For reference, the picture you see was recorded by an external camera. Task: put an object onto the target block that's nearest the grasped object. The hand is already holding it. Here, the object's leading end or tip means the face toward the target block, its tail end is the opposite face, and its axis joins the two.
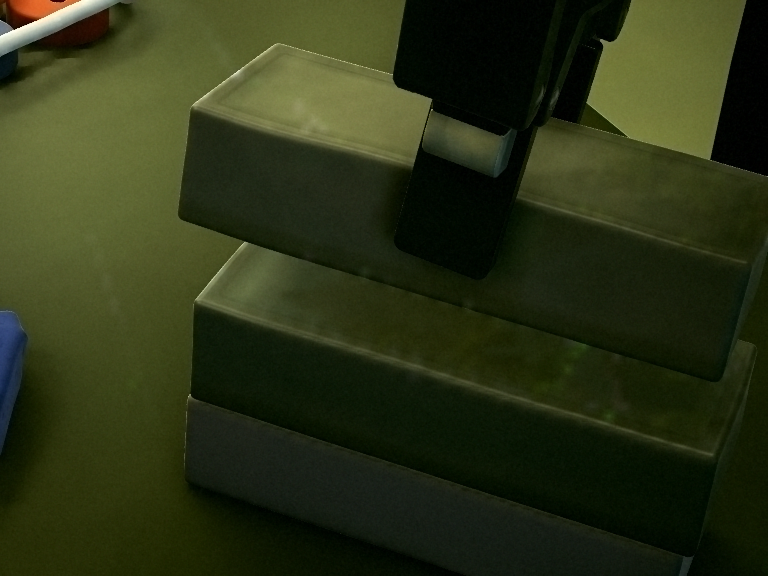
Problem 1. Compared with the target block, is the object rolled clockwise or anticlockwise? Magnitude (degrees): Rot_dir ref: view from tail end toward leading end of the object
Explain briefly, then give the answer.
Across its leading end, its midline runs from (220,186) to (738,338)
Matched to the target block, that would run from (221,185) to (738,339)
So it's rolled about 1° anticlockwise
Answer: 1° anticlockwise
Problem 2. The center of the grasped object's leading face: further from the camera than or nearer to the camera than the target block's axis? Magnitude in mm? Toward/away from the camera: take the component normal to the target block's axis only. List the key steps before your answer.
Leading end at (470,259), target block at (479,322)
Gap along the axis ≈ 18.4 mm
Pushed straight on, it lands at (460,325)
Its miss has a component of 6.6 px nearer to the camera
Scale that way ≈ 2.38 px/mm
Offset = 6.6 / 2.38 = 2.8 mm
Answer: 2.8 mm nearer
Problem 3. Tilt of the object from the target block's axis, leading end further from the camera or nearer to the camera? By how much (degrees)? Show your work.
If it were straight, the object would be seen about 58° from end-on
It's seen about 64° from end-on
Its tail end leans 64 - 58 = 6° further from the camera, so its leading end points nearer to the camera
Answer: 6° nearer
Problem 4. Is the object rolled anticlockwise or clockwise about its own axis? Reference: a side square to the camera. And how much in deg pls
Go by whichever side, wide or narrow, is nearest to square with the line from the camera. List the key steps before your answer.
Across its leading end, its midline runs from (220,186) to (738,338)
Square to the camera, that would run from (202,207) to (742,312)
So it's rolled about 12° clockwise
Answer: 12° clockwise
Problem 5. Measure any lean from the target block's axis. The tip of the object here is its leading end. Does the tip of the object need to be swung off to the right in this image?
Yes.
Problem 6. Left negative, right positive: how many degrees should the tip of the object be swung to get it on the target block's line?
2°
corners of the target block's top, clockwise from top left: (277,204), (763,341), (718,461), (190,302)
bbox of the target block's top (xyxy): [190, 204, 763, 461]
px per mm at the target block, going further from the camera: 2.4
